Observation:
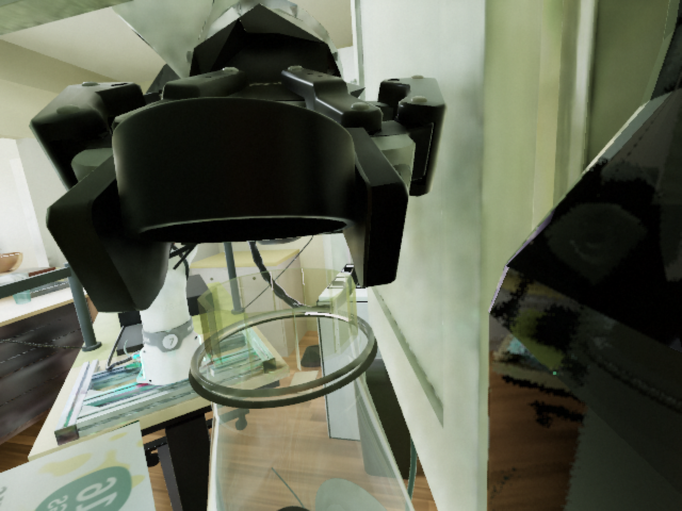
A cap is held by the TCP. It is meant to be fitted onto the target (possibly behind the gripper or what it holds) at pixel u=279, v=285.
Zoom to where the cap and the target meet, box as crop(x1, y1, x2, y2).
crop(0, 100, 410, 510)
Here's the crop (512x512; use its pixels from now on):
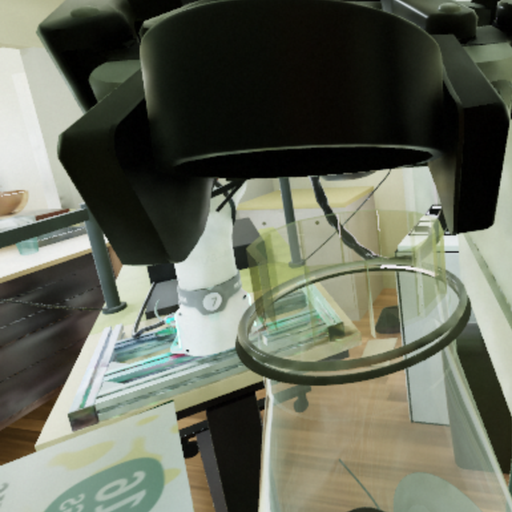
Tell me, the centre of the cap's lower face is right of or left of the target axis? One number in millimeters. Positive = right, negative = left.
-4.1
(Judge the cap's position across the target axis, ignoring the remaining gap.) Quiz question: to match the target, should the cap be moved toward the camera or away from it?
Away from it
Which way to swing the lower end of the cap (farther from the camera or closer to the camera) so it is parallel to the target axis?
Farther
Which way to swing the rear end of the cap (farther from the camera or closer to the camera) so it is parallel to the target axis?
Closer
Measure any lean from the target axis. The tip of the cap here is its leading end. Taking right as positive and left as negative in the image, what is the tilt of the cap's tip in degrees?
-3°
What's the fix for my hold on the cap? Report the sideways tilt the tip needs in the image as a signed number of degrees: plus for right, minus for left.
3°
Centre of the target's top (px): [348, 231]
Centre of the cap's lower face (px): [313, 167]
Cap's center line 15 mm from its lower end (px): [306, 64]
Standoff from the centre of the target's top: 12.8 mm
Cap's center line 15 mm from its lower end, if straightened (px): [299, 59]
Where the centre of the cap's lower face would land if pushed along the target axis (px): [325, 251]
